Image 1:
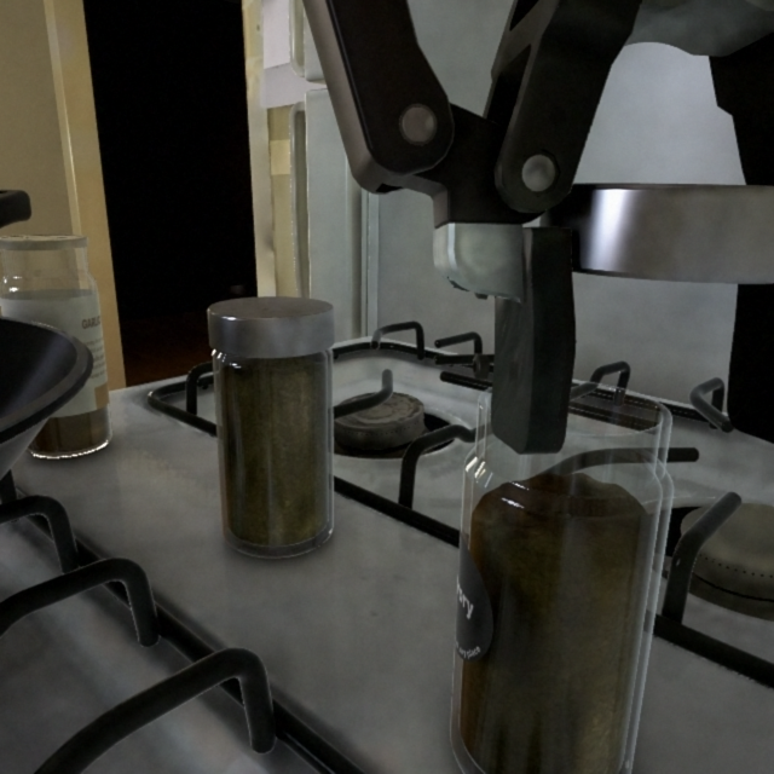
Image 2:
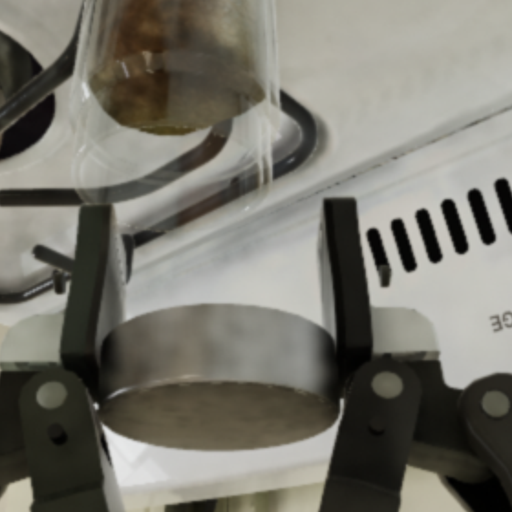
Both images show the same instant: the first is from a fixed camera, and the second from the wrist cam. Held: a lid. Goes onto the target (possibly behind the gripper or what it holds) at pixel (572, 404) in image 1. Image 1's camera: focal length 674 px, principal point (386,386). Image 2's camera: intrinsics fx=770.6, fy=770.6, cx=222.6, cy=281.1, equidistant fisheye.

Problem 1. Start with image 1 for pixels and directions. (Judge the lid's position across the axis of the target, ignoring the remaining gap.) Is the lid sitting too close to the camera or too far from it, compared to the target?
Too close
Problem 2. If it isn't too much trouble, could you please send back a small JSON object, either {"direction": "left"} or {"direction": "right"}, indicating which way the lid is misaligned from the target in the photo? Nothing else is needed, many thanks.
{"direction": "right"}
